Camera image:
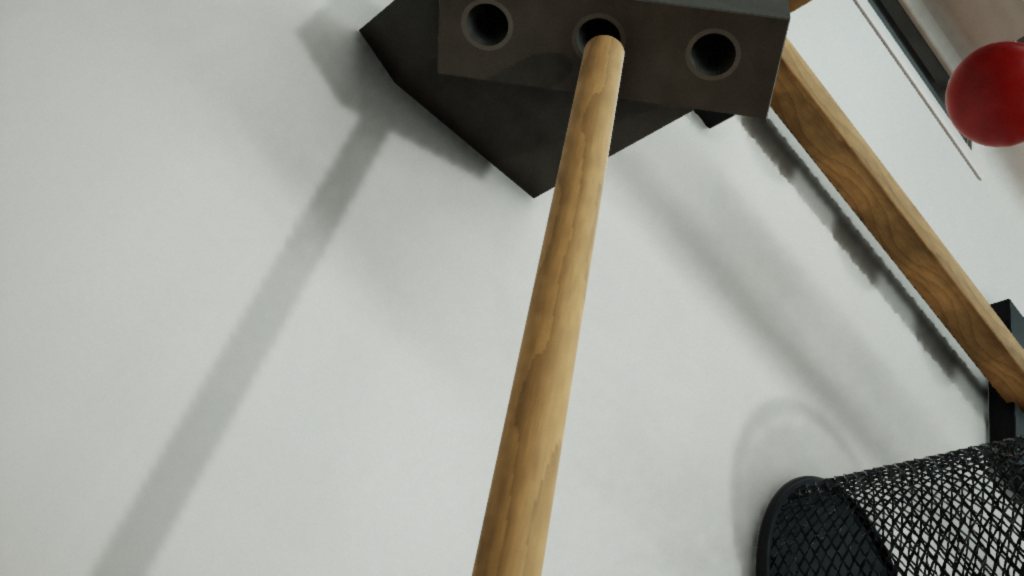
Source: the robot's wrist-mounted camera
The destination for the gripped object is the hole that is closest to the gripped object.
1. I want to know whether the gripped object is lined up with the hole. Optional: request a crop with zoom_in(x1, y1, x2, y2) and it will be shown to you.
zoom_in(540, 0, 670, 130)
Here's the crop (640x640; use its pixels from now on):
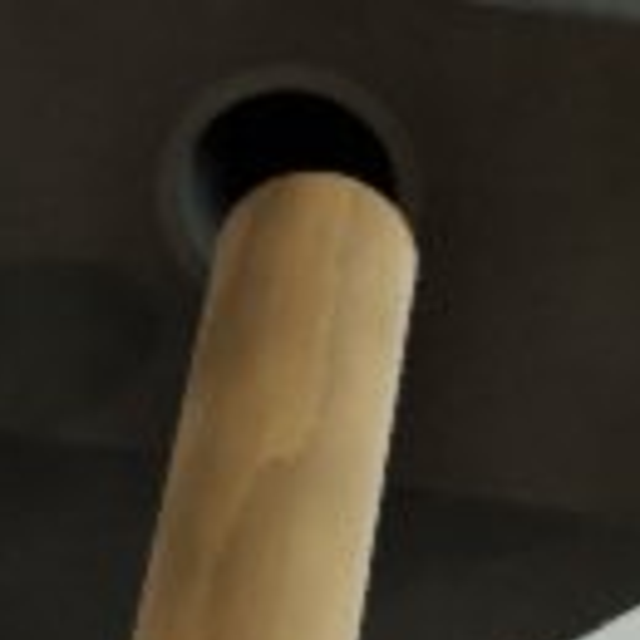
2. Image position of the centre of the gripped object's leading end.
(318, 245)
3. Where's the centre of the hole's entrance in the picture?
(288, 195)
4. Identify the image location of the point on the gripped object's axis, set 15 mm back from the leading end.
(280, 450)
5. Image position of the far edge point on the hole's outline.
(259, 294)
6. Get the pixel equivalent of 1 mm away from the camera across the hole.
23.4
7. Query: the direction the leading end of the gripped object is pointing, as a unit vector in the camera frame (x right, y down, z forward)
[0.16, -0.69, 0.71]
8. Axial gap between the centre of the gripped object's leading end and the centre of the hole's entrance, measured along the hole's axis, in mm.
4.8 mm
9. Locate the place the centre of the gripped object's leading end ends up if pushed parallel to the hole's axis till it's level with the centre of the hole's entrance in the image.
(331, 202)
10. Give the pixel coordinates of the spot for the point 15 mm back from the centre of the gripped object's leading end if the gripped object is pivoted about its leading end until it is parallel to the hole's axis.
(277, 390)
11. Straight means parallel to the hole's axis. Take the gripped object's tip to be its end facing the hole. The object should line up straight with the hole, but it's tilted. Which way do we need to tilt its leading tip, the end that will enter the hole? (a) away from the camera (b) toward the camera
a
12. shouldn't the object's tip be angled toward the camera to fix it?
no
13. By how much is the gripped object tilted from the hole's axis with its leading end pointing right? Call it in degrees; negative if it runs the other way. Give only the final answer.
-3
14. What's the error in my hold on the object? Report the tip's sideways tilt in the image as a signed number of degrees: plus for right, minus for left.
-3°
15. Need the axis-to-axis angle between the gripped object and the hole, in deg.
10°
